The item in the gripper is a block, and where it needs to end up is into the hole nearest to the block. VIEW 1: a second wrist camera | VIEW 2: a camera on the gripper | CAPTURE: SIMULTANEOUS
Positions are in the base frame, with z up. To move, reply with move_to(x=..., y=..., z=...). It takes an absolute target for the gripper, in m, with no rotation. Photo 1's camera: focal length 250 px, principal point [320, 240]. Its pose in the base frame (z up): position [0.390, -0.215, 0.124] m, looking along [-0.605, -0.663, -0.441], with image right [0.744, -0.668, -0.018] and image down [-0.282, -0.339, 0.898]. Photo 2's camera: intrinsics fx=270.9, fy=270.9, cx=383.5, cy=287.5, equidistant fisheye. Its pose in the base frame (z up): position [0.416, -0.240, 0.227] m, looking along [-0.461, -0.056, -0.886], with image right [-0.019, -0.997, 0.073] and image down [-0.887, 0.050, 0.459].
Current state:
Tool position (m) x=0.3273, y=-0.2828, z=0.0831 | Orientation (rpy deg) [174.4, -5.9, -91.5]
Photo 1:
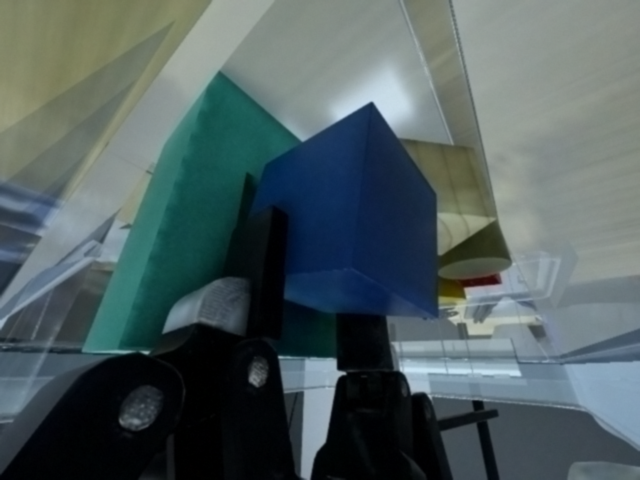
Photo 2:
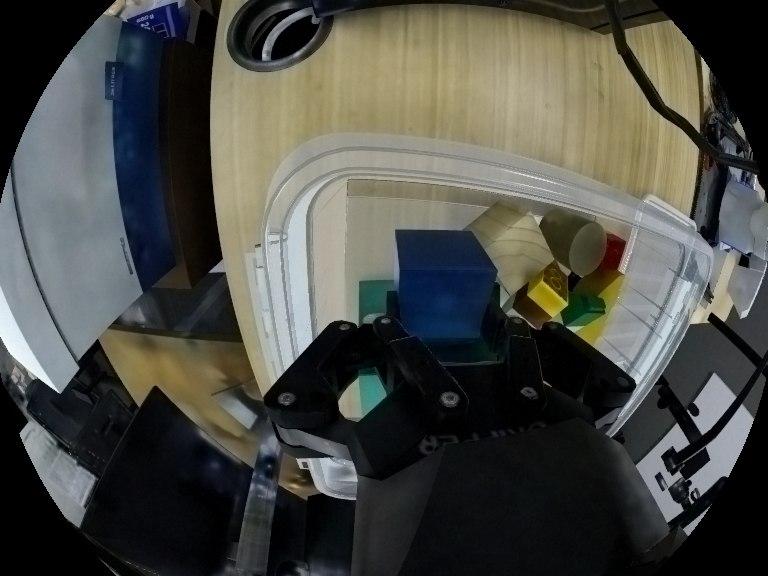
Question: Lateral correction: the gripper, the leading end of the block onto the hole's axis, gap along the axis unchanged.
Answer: move_to(x=0.3273, y=-0.2828, z=0.0827)

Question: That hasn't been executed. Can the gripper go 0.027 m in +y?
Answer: move_to(x=0.3273, y=-0.2558, z=0.0831)

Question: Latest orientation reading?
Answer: [174.4, -5.9, -91.5]
